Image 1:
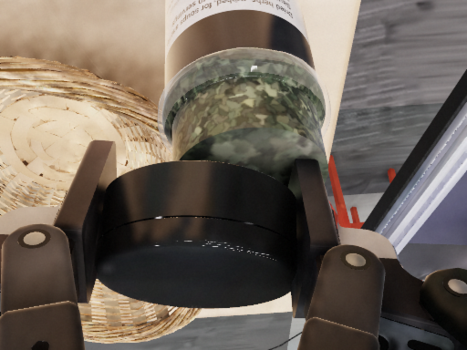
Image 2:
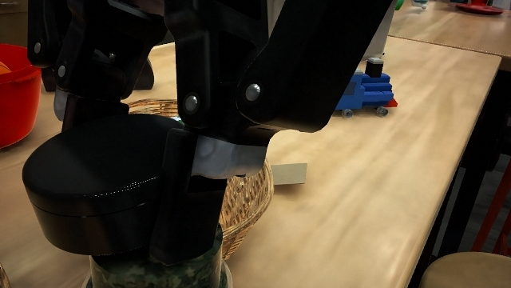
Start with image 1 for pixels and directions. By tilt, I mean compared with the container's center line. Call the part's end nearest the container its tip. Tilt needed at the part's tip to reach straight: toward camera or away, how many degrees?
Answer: Away, 8°

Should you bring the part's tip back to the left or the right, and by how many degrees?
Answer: The left, 5°

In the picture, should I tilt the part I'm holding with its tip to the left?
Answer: Yes

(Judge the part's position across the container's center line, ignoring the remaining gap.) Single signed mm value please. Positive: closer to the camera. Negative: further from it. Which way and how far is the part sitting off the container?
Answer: -1

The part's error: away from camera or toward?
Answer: Away from the camera.

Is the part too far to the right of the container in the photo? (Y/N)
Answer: N

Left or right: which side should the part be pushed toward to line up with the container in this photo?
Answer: right

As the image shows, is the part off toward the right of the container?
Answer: No
